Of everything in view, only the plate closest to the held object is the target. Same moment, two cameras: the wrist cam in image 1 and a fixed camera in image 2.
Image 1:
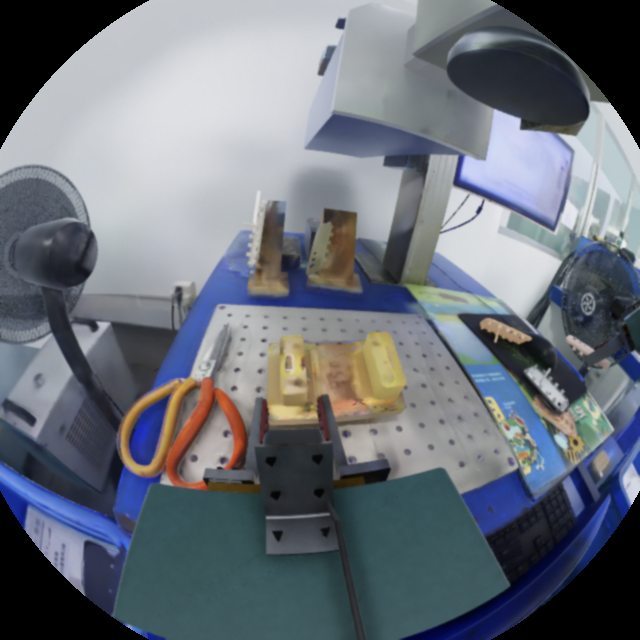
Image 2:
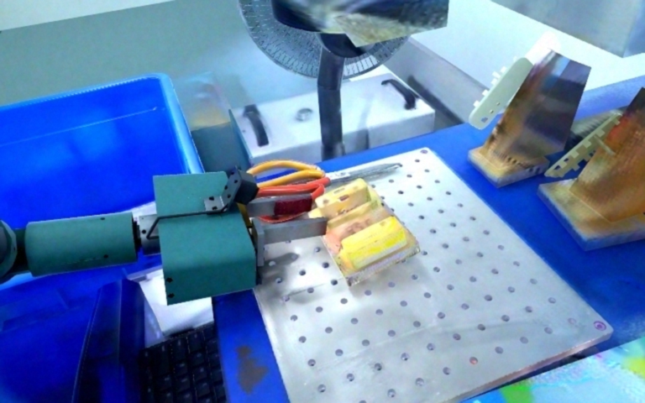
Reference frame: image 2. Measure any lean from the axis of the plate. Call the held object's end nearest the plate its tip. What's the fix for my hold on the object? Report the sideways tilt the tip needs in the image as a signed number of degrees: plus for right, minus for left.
-12°

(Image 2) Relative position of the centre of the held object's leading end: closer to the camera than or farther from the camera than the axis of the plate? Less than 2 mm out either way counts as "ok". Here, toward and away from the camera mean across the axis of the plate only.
farther

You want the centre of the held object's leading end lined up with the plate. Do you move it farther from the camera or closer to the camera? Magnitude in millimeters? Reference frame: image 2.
closer, 9.7 mm

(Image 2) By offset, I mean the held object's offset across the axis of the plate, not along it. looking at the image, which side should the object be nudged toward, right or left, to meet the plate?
right

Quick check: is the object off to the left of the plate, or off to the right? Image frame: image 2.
It's off to the left.

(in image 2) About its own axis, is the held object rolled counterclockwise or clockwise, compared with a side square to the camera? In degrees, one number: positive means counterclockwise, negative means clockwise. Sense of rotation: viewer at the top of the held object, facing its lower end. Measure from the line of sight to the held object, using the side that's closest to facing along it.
11

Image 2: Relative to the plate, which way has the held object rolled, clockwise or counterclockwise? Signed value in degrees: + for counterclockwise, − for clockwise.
0
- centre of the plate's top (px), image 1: (345, 380)
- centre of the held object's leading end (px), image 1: (332, 382)
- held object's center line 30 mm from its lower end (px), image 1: (337, 363)
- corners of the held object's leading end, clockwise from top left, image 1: (269, 350), (382, 346), (402, 414), (268, 425)
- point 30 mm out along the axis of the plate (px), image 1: (352, 358)
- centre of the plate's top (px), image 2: (385, 254)
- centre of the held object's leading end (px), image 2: (361, 235)
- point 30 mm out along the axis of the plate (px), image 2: (386, 232)
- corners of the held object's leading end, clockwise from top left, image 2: (310, 220), (371, 191), (421, 252), (349, 288)
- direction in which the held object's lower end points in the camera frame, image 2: [0.28, 0.74, 0.61]
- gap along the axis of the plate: 17.6 mm
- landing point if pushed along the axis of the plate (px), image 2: (361, 247)
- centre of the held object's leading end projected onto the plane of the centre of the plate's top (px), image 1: (329, 395)

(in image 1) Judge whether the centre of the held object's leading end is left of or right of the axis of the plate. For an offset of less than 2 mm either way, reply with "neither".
left

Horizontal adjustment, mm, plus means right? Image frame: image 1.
11.2 mm
